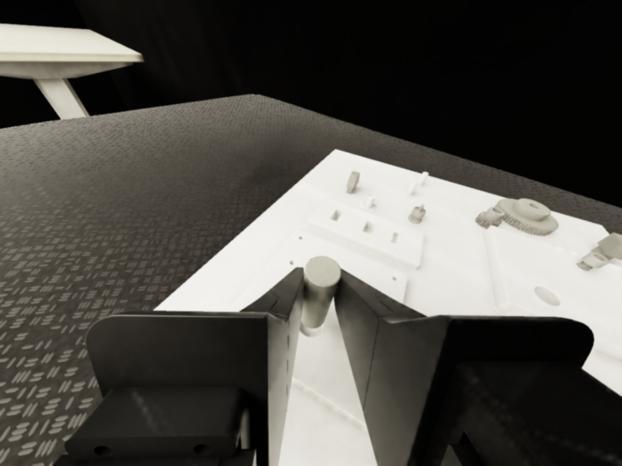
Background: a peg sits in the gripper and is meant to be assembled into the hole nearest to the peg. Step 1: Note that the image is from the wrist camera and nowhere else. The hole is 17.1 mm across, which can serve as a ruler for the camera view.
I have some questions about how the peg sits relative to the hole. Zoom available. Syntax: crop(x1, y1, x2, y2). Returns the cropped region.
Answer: crop(260, 250, 380, 370)
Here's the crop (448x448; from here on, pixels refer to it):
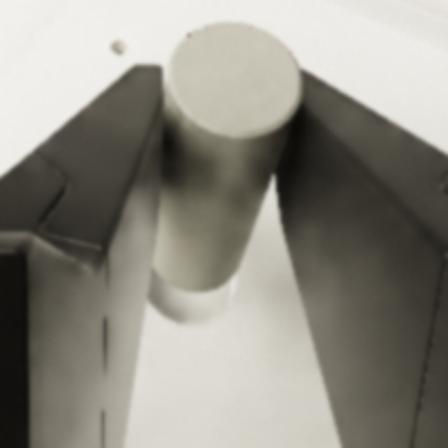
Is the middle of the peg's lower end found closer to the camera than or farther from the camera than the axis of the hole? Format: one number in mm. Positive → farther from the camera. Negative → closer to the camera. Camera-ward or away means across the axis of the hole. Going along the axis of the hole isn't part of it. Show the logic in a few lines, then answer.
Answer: Bottom at [195, 242], hole at [189, 273]
Gap along the axis ≈ 18.3 mm
Pushed straight in, it lands at [186, 285]
Its miss has a component of 11.9 px closer to the camera
Scale that way ≈ 5.58 px/mm
Offset = 11.9 / 5.58 = 2.1 mm
Answer: -2.1
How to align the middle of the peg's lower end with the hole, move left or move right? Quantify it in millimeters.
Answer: Right, 0.1 mm
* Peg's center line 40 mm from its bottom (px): [225, 115]
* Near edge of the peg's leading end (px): [184, 292]
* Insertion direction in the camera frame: [-0.08, 0.70, 0.70]
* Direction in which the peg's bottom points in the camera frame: [-0.09, 0.69, 0.72]
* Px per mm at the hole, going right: 5.5
